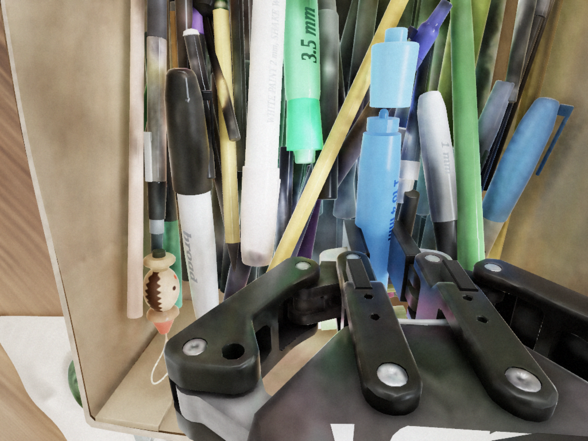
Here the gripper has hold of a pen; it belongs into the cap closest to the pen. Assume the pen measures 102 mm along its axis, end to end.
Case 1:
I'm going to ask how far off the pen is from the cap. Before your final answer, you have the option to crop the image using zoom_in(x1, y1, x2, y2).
zoom_in(330, 80, 460, 210)
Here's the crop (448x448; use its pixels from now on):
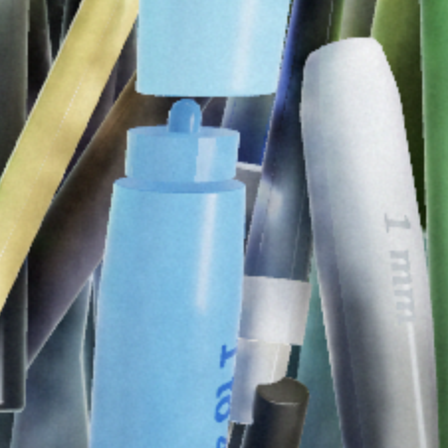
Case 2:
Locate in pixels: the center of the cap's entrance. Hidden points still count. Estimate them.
(205, 91)
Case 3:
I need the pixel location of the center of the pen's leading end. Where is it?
(186, 98)
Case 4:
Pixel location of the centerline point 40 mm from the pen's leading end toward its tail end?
(159, 418)
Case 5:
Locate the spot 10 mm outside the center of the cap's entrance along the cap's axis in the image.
(197, 178)
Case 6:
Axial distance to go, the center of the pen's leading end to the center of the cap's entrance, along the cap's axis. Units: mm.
1 mm
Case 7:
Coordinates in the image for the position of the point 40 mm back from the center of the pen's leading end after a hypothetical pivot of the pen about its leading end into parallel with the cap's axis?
(161, 419)
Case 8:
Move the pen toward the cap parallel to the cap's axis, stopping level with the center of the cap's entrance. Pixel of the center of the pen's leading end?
(186, 92)
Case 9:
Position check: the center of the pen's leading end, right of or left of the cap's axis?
left
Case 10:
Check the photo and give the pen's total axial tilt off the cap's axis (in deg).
1°
